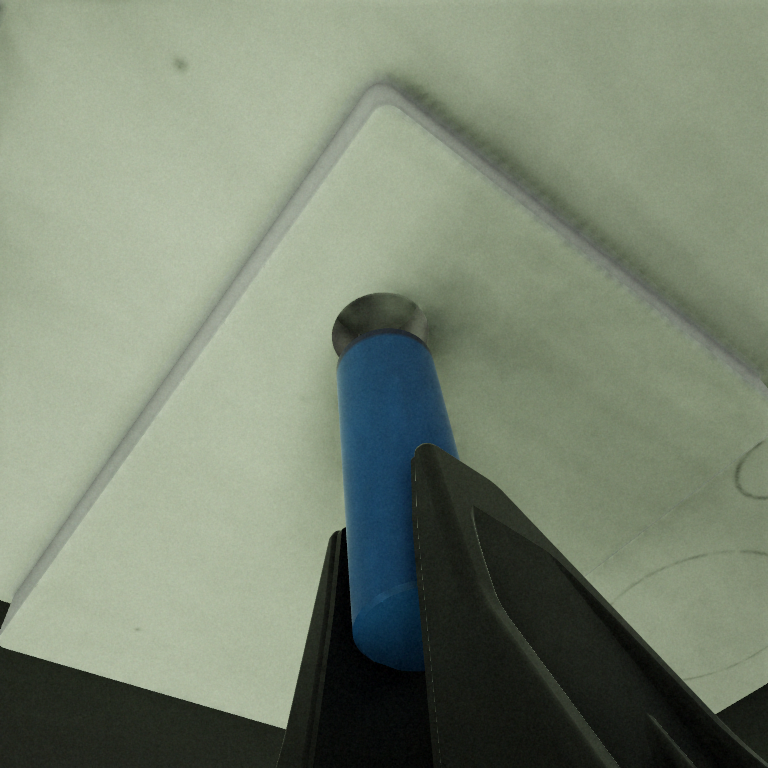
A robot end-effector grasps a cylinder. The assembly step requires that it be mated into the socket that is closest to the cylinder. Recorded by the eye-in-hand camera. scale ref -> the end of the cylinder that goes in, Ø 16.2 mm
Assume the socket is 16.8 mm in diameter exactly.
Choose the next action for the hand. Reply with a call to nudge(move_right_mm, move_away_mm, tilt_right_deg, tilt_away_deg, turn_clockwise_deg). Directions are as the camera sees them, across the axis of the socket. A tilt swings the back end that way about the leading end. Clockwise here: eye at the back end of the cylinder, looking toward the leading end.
nudge(0.1, -0.5, 0, 0, 0)
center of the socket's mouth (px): [380, 336]
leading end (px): [385, 368]
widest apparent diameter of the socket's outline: 96 px
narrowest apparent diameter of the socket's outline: 81 px
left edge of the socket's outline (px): [332, 343]
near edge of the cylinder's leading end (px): [378, 327]
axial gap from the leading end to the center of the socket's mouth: 9.3 mm
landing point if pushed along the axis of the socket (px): [380, 338]
